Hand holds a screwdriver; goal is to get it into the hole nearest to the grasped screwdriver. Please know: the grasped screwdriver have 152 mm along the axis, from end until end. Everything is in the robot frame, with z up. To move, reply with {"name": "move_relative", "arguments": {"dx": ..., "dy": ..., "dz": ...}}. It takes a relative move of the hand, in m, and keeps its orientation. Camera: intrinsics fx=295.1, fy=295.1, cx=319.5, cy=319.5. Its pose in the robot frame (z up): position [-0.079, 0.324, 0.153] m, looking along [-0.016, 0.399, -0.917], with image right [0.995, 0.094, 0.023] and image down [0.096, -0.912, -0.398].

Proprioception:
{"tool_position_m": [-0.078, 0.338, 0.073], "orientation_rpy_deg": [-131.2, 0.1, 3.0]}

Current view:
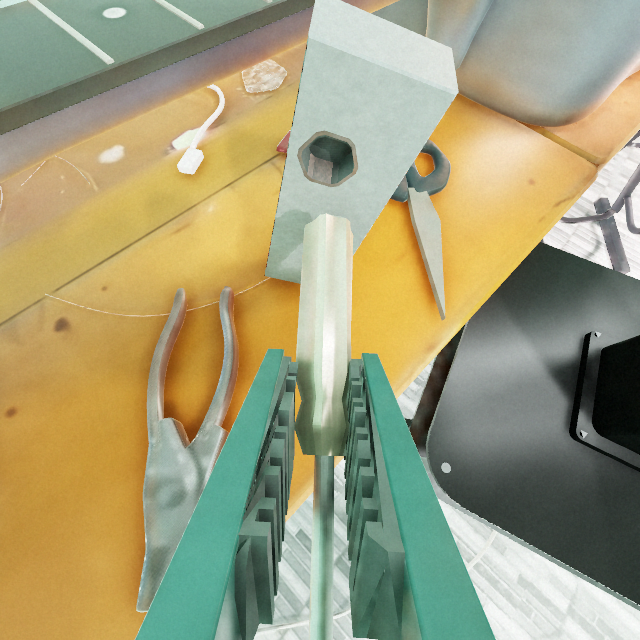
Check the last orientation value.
[-131.2, 0.1, 3.0]
